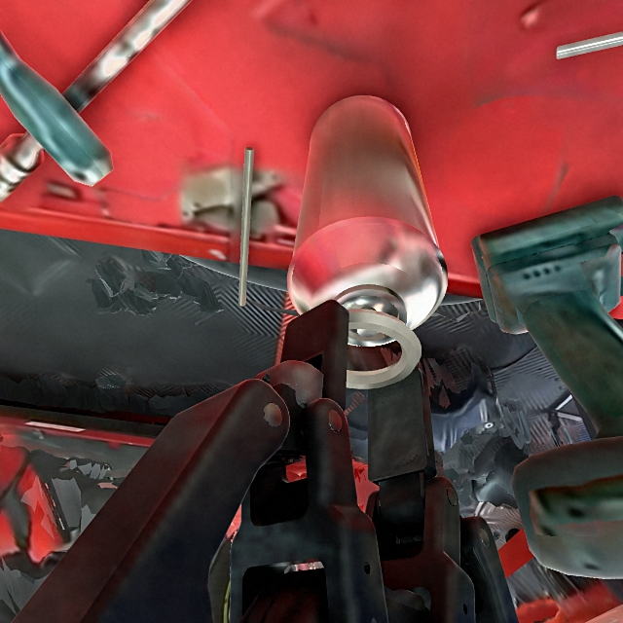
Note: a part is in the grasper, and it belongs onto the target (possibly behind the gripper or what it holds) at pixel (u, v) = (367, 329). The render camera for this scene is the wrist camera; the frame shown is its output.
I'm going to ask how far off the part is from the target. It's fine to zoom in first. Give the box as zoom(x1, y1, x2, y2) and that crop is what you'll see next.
zoom(260, 250, 470, 460)
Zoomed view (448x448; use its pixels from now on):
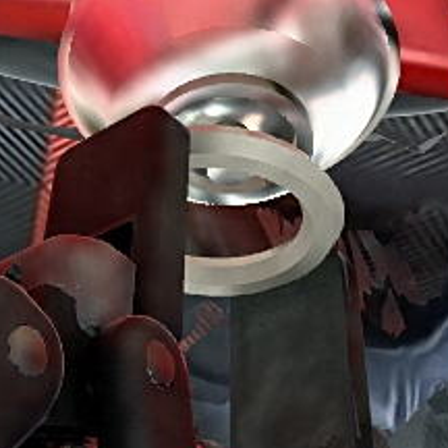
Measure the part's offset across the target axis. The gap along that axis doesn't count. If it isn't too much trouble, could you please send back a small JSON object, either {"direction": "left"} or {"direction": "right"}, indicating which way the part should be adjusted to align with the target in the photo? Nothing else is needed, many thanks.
{"direction": "right"}
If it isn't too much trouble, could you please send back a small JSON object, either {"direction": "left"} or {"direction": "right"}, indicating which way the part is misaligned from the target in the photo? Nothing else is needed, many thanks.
{"direction": "left"}
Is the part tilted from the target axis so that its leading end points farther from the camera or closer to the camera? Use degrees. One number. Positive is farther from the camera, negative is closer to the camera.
-6
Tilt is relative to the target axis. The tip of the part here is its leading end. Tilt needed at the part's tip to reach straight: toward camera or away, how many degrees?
Away, 6°
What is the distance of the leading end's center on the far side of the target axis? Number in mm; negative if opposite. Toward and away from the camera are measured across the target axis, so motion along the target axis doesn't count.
-6
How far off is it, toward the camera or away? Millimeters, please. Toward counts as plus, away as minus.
+6 mm
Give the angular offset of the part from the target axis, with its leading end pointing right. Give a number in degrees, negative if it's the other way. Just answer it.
3
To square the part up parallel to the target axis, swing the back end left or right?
Right
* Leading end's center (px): (212, 203)
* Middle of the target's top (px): (230, 169)
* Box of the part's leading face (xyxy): [90, 121, 338, 271]
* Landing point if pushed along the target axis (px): (211, 147)
